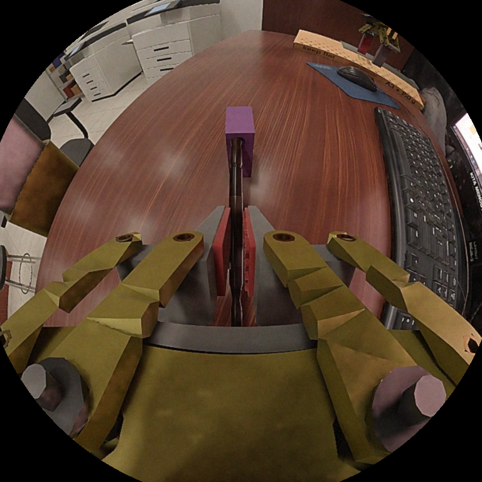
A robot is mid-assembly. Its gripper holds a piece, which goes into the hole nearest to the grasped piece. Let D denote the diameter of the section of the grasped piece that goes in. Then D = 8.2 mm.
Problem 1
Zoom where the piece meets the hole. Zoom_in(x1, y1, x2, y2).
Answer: zoom_in(170, 100, 270, 200)
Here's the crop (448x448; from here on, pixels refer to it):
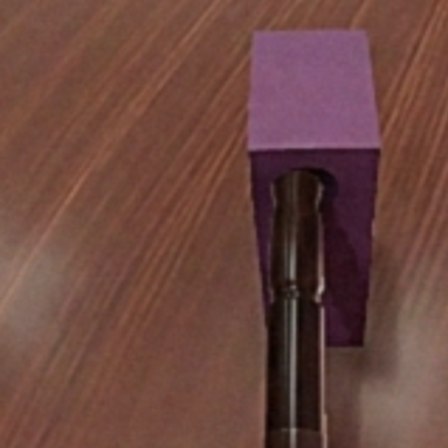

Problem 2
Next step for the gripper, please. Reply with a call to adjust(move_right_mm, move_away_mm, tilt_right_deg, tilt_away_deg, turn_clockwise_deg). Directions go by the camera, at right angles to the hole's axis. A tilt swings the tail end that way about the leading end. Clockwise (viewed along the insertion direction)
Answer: adjust(1.9, 3.1, 1, -13, 0)

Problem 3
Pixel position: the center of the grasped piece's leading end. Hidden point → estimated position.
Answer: (296, 181)

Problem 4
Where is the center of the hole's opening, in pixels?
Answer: (308, 188)

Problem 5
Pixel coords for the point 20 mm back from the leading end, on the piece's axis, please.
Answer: (295, 287)

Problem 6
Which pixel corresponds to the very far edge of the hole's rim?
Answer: (308, 208)

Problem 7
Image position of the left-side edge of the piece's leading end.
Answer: (270, 182)

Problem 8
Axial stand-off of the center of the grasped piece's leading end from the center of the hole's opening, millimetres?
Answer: 1.6 mm

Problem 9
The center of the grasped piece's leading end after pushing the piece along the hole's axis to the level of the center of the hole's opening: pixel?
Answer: (296, 175)
